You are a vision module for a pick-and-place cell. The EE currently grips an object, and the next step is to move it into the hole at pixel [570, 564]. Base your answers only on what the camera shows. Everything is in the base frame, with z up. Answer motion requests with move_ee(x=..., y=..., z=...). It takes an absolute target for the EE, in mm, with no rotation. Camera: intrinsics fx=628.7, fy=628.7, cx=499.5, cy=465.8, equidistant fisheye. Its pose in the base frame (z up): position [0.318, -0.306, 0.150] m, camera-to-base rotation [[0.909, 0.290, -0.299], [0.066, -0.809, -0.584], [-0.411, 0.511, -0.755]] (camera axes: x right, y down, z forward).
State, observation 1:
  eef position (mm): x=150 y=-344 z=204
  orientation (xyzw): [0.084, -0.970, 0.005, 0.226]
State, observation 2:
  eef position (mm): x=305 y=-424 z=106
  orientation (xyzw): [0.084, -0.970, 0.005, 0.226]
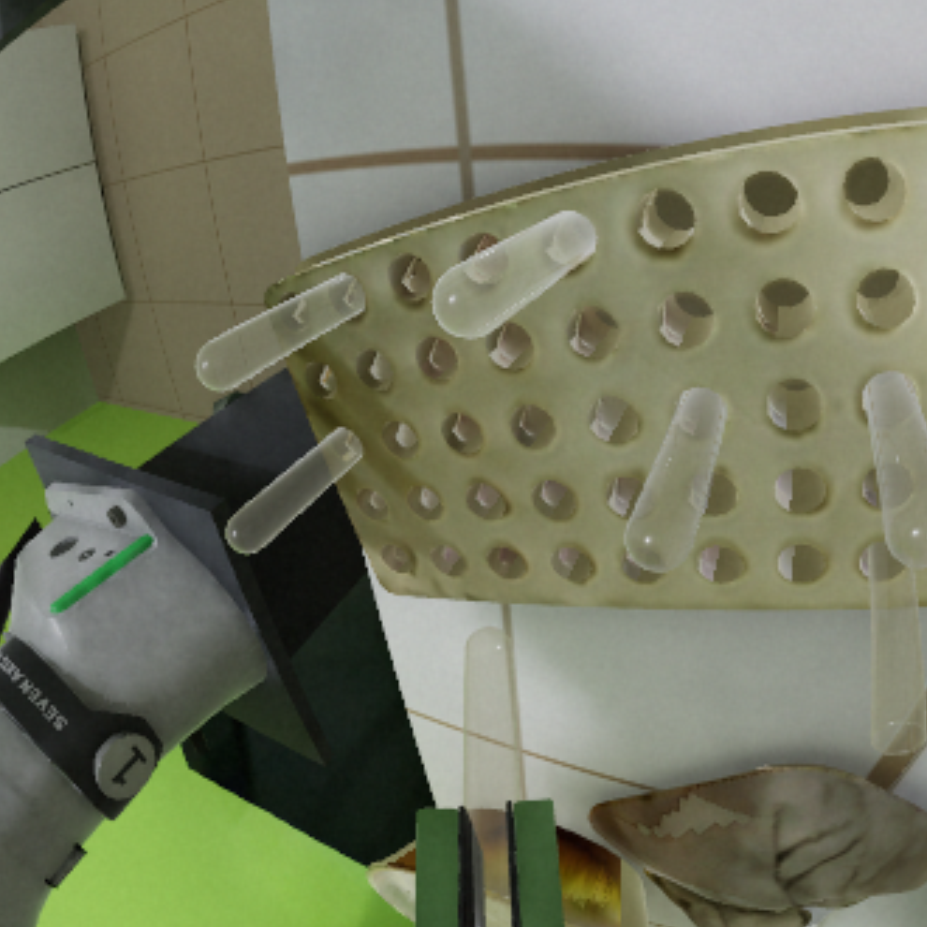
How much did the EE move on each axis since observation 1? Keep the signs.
x=155 y=-80 z=-98
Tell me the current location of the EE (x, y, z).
x=305 y=-424 z=106
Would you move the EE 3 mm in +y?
move_ee(x=305, y=-421, z=106)
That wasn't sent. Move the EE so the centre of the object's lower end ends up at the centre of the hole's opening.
move_ee(x=314, y=-428, z=70)
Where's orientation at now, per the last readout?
[0.084, -0.970, 0.005, 0.226]
